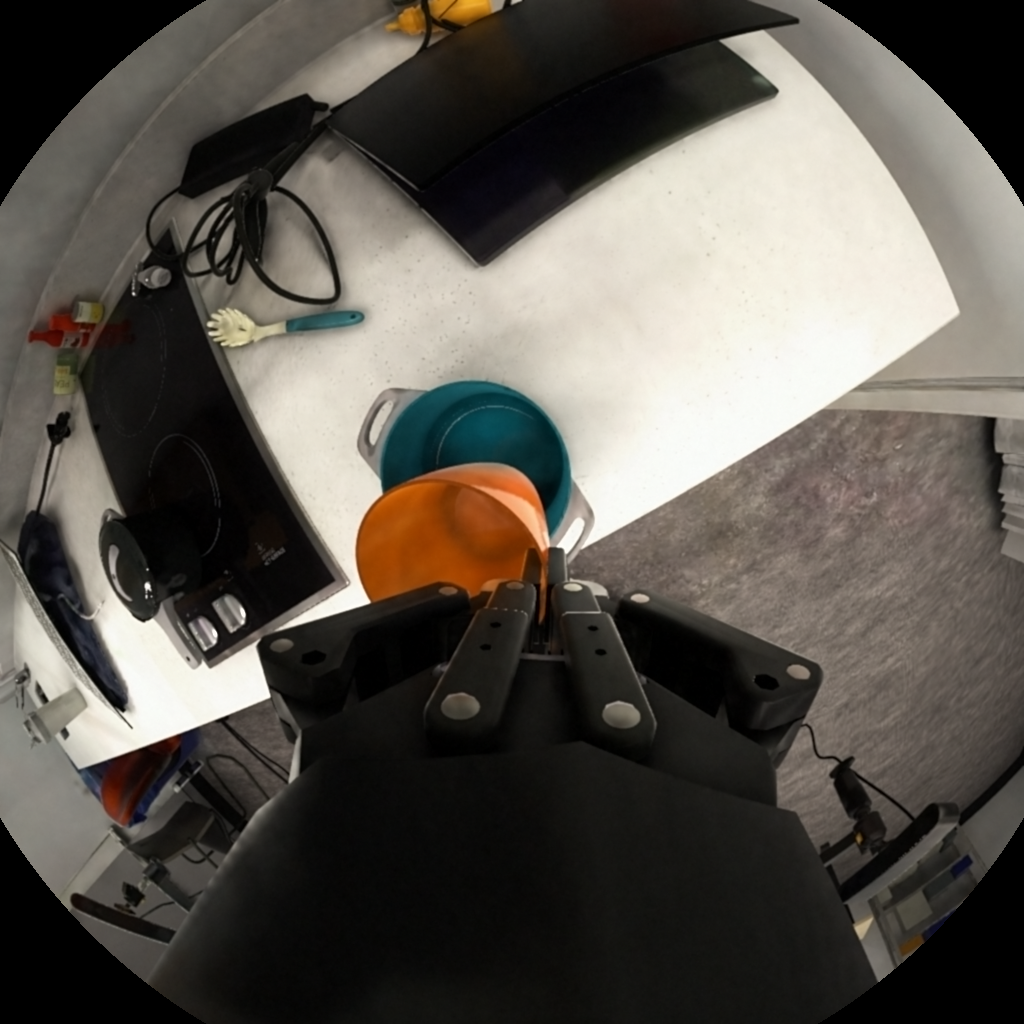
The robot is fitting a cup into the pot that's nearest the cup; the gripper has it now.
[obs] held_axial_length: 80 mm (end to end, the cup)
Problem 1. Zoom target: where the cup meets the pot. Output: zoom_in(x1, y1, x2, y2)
zoom_in(310, 290, 740, 720)
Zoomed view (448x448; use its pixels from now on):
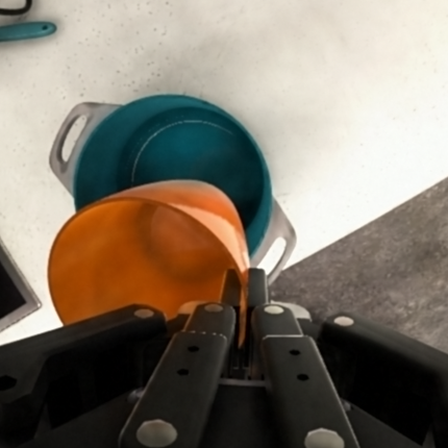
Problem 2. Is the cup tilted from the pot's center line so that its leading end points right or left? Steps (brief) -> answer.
Leading end at [193, 225]
50 mm back along its center line: [164, 266]
If it were straight, that would be at [174, 253]
The difference has a component of 10.4 px left
At about 2.37 px/mm, that's 10.4 / 2.37 = 4.4 mm
Its tail end leans asin(4.4 / 50) = 5° that way, so its leading end points right
Final answer: Right
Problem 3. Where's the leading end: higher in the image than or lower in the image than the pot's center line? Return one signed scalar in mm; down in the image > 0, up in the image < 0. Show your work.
Leading end at [193, 225], pot at [167, 198]
Gap along the axis ≈ 11.0 mm
Pushed straight in, it lands at [196, 220]
Its miss has a component of 22.1 px down in the image
Scale that way ≈ 1.8 px/mm
Offset = 22.1 / 1.8 = 12.3 mm
Final answer: +12.3
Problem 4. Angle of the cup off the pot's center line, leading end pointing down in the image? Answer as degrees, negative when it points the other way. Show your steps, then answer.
Leading end at [193, 225]
50 mm back along its center line: [164, 266]
If it were straight, that would be at [174, 253]
The difference has a component of 14.1 px down in the image
At about 2.31 px/mm, that's 14.1 / 2.31 = 6.1 mm
Its tail end leans asin(6.1 / 50) = 7° that way, so its leading end points up in the image
Final answer: -7
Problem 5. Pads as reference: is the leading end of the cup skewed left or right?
Right
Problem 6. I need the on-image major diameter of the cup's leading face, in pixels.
94 px
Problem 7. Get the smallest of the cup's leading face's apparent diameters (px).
86 px
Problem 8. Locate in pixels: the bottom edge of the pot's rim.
[170, 292]
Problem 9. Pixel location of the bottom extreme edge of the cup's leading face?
[195, 268]
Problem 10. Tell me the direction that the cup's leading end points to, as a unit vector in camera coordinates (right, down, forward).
[0.21, -0.35, 0.91]
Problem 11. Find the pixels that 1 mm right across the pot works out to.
1.8
